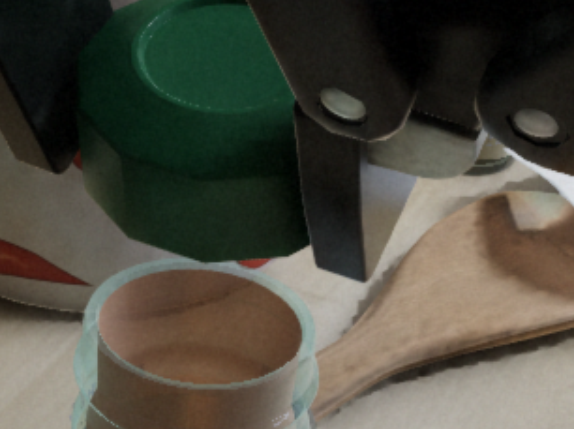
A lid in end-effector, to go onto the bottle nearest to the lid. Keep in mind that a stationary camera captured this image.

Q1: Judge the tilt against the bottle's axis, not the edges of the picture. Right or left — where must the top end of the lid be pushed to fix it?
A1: It must be pushed to the right.
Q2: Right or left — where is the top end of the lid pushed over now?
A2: It is pushed over to the left.
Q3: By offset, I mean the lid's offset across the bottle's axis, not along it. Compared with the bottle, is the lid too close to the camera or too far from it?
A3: Too far
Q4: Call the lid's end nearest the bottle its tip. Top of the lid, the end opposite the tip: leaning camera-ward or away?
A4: Camera-ward
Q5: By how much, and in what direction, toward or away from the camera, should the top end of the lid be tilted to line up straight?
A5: 15° away from the camera
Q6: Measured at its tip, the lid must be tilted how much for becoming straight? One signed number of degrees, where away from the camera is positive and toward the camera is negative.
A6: -15°
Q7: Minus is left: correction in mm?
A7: -2.1 mm
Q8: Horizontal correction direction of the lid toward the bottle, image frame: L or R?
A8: L
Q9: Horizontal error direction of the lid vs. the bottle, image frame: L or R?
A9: R
